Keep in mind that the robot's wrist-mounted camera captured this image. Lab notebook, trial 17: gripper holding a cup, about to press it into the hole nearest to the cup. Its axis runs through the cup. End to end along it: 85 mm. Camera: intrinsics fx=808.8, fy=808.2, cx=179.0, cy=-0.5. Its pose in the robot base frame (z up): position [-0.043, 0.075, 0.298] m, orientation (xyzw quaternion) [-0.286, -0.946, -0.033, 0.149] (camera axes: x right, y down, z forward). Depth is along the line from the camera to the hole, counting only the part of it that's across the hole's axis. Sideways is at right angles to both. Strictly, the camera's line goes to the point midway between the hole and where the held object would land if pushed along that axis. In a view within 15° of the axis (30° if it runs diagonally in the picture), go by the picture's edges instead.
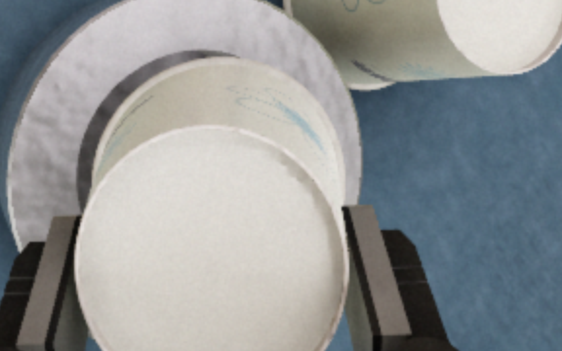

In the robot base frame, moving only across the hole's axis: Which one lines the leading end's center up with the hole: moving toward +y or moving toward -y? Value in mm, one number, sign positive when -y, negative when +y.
+1.6

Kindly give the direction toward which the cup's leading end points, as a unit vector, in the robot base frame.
[-0.29, 0.22, -0.93]

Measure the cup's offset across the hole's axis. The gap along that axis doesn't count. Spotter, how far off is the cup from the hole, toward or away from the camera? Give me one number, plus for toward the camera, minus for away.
-1.6 mm

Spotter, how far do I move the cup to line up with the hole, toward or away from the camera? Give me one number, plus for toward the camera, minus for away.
+1.6 mm

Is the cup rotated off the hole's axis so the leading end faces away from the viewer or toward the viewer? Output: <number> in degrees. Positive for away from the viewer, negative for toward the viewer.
+19

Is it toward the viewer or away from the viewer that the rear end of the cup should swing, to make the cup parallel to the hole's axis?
Away

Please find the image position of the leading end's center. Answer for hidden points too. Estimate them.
(221, 186)

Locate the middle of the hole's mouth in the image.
(197, 171)

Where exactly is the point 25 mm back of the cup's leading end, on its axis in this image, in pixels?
(220, 203)

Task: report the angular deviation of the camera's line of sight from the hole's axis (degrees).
21

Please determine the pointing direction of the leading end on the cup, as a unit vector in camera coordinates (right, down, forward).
[0.06, 0.05, 1.00]

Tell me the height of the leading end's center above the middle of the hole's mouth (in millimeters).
17.8

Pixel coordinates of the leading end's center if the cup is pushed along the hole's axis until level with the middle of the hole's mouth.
(201, 175)
